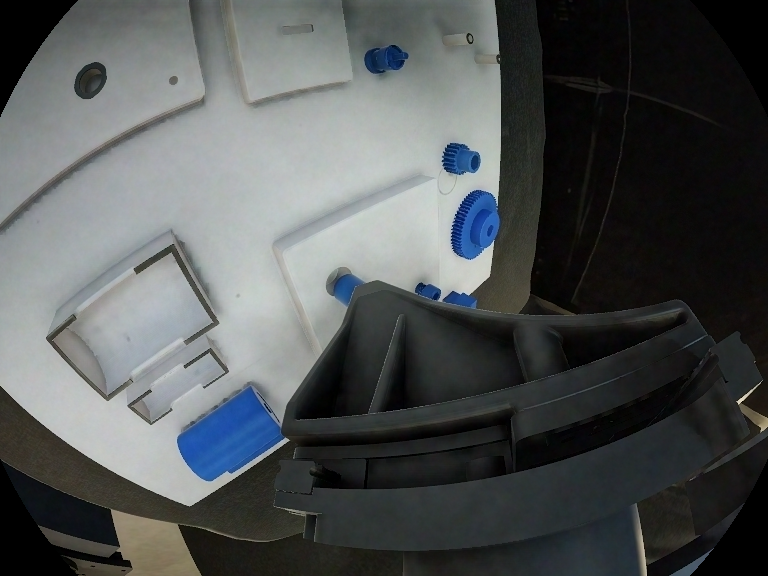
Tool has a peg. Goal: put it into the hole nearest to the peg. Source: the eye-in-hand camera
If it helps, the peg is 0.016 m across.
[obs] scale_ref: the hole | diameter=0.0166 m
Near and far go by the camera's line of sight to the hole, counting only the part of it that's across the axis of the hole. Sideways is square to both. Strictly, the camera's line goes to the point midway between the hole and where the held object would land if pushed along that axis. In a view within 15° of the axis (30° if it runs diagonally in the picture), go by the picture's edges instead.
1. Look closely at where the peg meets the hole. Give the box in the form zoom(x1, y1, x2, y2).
zoom(270, 230, 370, 330)
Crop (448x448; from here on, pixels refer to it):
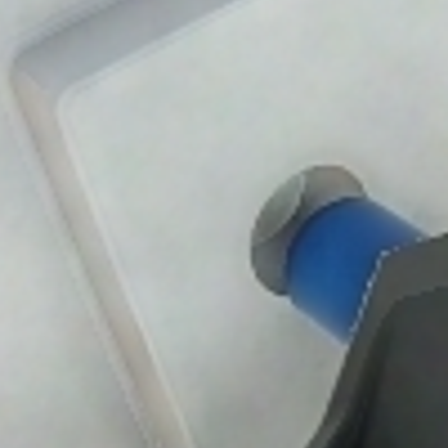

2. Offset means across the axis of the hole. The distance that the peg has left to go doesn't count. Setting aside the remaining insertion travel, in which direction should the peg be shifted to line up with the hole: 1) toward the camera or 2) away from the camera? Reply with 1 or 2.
1

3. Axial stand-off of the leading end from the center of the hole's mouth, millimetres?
4 mm

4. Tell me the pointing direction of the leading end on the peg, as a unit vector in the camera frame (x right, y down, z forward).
[-0.57, -0.33, 0.75]

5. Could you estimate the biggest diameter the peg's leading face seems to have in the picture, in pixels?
136

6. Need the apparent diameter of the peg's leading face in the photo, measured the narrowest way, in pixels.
111

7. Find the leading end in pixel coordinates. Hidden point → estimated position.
(343, 261)

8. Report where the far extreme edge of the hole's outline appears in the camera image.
(352, 261)

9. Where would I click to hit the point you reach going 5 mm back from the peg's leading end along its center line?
(364, 275)

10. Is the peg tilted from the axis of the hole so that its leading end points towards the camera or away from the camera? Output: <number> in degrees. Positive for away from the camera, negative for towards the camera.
10.8

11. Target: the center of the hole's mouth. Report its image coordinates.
(311, 232)

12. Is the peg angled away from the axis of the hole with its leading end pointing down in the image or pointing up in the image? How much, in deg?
0.6° down

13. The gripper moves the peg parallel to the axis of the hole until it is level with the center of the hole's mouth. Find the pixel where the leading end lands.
(325, 248)

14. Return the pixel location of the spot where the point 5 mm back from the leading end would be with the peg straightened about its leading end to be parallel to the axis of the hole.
(369, 279)
